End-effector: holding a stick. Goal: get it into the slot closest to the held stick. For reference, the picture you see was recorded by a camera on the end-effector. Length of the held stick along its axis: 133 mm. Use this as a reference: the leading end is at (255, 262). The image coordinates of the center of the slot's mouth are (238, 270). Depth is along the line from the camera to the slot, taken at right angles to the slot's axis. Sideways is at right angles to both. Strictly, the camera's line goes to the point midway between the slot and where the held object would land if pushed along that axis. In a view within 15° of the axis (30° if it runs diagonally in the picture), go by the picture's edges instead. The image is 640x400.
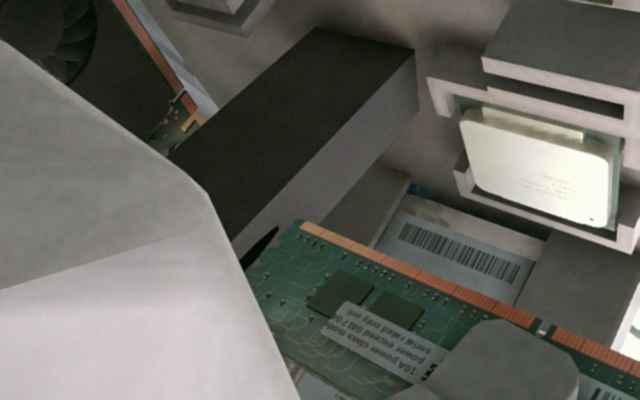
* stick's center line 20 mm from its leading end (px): (323, 297)
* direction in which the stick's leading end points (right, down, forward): [-0.76, -0.30, 0.57]
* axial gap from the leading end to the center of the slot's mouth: 10.3 mm
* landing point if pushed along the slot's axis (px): (222, 246)
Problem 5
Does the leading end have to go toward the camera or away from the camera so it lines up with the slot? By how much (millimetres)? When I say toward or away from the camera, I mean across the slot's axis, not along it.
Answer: 10.1 mm away
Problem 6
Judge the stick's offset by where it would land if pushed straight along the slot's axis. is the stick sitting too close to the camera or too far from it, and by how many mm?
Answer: too close to the camera, 10.1 mm
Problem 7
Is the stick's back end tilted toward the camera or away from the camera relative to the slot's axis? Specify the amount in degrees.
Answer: 4° toward
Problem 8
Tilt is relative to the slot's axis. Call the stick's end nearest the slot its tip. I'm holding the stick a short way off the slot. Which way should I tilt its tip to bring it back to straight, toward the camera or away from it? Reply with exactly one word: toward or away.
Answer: toward
